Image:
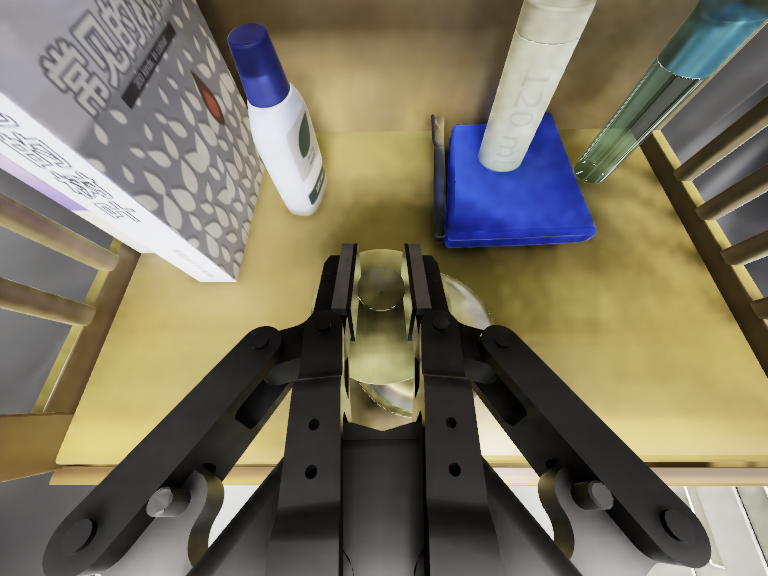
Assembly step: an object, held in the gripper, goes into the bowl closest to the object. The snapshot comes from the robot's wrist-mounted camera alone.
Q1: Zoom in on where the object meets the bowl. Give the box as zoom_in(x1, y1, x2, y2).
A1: zoom_in(90, 170, 490, 570)
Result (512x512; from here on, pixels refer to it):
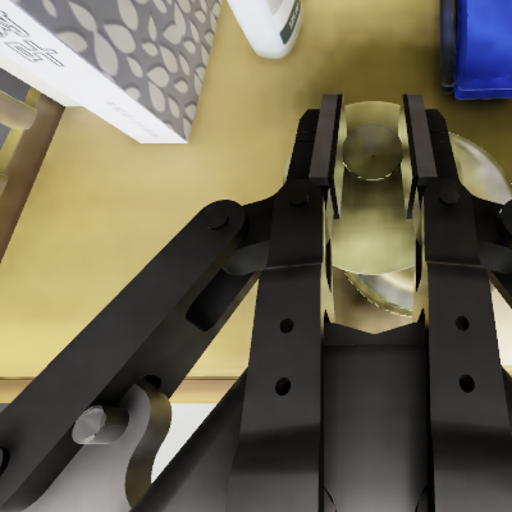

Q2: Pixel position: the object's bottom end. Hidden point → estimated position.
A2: (373, 179)

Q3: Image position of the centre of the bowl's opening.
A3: (425, 211)

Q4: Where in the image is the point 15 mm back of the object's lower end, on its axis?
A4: (372, 165)

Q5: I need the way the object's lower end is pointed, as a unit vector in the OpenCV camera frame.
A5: [0.00, 0.41, 0.91]

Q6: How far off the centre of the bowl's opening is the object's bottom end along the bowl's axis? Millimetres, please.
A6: 29 mm

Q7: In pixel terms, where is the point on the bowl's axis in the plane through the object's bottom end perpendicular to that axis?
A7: (434, 194)

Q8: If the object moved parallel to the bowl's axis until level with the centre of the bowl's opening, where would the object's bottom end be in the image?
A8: (374, 198)

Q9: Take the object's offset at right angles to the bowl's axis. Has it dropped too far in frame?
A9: No

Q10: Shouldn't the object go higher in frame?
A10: No

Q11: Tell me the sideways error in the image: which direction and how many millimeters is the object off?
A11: Left, 25 mm

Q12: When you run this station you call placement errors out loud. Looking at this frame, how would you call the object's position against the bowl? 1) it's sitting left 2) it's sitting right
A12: 1
